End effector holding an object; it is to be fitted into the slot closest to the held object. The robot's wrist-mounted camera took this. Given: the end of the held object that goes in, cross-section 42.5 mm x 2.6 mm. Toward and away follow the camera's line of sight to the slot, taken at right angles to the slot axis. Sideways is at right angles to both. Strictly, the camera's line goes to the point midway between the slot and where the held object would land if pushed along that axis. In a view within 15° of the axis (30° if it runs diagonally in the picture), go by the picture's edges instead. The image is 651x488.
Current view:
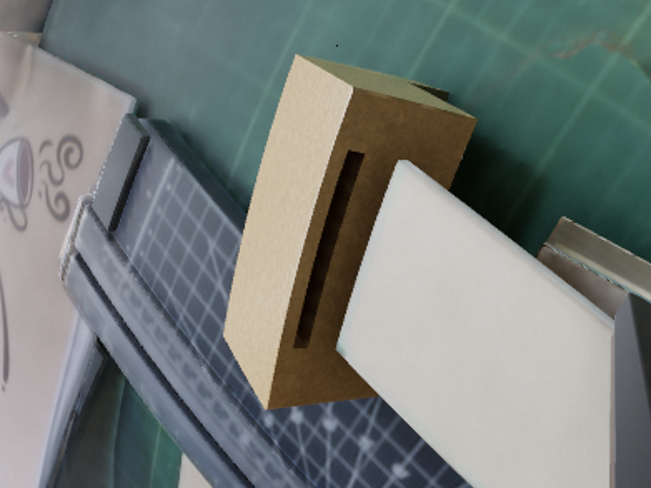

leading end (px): (364, 259)
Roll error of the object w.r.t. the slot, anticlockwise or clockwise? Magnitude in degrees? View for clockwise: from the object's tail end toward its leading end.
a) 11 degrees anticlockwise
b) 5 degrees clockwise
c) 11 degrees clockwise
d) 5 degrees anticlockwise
d
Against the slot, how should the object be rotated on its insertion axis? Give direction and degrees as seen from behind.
Clockwise 5°
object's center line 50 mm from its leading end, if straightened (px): (525, 417)
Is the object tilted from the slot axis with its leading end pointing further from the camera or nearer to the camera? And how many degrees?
nearer, 12 degrees
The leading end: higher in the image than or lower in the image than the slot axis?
higher
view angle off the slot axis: 36 degrees
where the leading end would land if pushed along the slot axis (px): (340, 235)
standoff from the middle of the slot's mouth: 11.2 mm
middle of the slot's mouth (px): (323, 255)
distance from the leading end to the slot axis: 5.2 mm
